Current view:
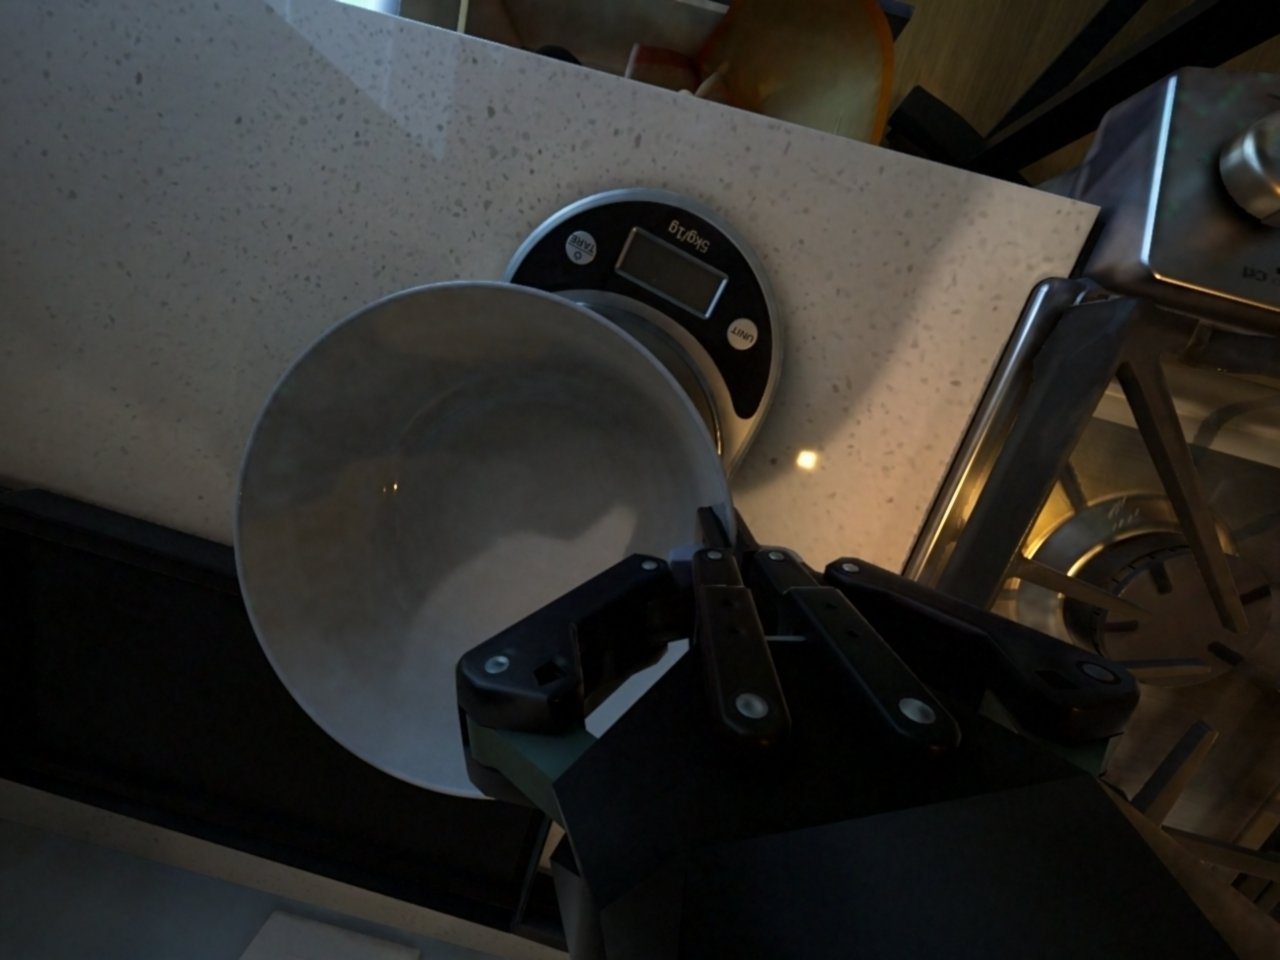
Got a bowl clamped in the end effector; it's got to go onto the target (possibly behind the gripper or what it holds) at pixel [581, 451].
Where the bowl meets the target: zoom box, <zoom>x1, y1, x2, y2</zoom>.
<zoom>310, 130, 910, 730</zoom>
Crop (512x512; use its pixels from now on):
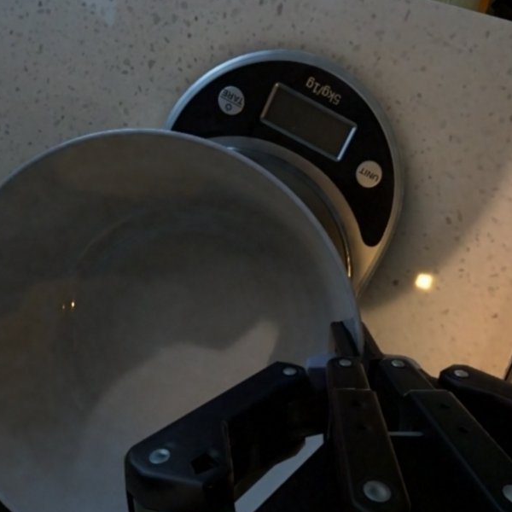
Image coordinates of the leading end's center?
x=193, y=331
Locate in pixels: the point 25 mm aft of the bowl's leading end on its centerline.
x=177, y=339
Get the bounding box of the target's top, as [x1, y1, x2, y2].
[115, 147, 352, 384]
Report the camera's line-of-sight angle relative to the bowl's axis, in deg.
20
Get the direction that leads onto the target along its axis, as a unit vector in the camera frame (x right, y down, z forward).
[0.07, -0.24, 0.97]
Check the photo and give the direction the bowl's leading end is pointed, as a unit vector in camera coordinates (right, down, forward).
[0.09, -0.07, 0.99]
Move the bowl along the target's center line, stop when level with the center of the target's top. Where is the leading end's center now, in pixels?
x=201, y=322
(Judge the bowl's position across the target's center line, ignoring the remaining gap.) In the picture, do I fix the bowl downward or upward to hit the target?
Fix it upward in the picture.
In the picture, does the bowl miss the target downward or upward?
It misses downward in the picture.
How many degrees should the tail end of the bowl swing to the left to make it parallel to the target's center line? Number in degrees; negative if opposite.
-1
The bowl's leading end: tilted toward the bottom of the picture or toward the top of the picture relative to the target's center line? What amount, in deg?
10° down
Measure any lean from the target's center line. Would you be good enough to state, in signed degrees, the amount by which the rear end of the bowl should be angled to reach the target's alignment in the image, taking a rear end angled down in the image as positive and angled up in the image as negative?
+10°
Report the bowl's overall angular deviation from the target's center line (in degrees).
10
